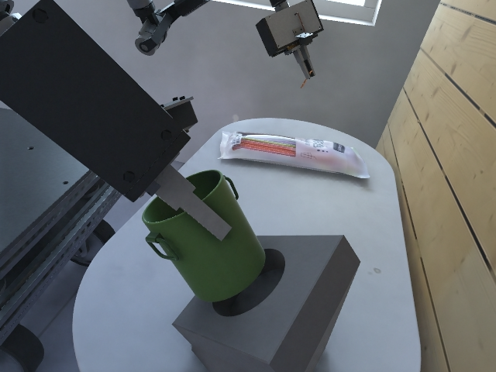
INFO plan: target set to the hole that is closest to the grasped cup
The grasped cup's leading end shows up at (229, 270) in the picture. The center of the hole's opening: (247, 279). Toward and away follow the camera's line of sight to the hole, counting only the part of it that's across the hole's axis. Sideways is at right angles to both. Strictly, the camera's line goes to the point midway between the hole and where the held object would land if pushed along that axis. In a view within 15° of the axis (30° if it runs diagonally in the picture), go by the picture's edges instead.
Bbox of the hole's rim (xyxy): [212, 248, 285, 316]
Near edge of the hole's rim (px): (264, 299)
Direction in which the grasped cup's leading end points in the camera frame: [0.43, 0.81, 0.39]
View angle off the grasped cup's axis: 56.7°
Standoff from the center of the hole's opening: 8 mm
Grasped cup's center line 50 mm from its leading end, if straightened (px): (198, 232)
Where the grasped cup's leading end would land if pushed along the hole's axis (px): (233, 276)

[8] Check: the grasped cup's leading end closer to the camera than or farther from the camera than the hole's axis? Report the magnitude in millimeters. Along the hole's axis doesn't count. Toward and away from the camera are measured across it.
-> Farther, 21 mm

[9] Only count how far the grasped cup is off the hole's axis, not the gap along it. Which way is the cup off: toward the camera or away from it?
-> Away from the camera, 21 mm.

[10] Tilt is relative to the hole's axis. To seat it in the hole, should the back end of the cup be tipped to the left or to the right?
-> left

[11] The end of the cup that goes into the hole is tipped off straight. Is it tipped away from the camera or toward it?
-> away

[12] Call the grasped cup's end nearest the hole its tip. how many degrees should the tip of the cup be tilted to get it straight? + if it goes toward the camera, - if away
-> +5.2°
